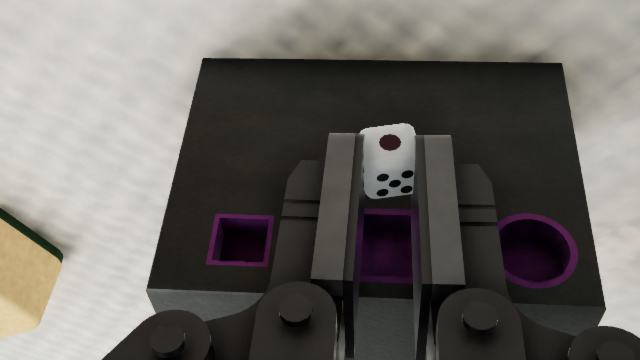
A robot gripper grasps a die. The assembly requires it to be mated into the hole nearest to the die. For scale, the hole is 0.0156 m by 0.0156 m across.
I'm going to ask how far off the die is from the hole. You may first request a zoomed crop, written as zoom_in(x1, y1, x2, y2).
zoom_in(240, 110, 440, 310)
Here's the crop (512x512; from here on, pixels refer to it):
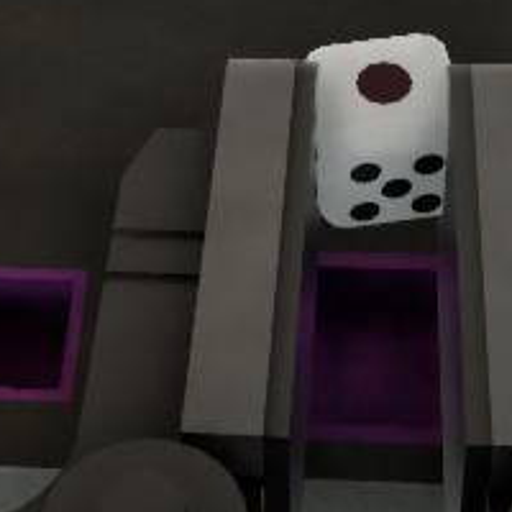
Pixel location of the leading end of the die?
(381, 176)
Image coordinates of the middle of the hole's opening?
(369, 344)
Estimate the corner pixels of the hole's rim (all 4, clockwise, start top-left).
(279, 264), (462, 270), (464, 428), (270, 421)
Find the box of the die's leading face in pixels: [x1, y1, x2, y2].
[301, 114, 464, 240]
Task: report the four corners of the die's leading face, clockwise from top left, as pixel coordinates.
(301, 133), (436, 114), (464, 221), (324, 240)
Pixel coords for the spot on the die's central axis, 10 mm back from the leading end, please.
(383, 93)
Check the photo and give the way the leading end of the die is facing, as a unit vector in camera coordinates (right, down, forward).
[0.05, 0.61, 0.79]
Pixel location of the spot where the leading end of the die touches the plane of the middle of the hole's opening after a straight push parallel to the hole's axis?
(377, 291)
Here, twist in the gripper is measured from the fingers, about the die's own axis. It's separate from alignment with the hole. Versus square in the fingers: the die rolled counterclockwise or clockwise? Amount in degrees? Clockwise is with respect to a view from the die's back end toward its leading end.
11° counterclockwise
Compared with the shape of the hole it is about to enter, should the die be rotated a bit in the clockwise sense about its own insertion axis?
Yes
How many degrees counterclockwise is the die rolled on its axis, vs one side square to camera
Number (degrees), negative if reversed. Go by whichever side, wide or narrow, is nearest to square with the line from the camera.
+12
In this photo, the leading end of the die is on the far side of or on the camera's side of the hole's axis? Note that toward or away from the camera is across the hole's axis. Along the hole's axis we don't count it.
Far side
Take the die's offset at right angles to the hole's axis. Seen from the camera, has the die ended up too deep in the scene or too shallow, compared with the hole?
Too deep
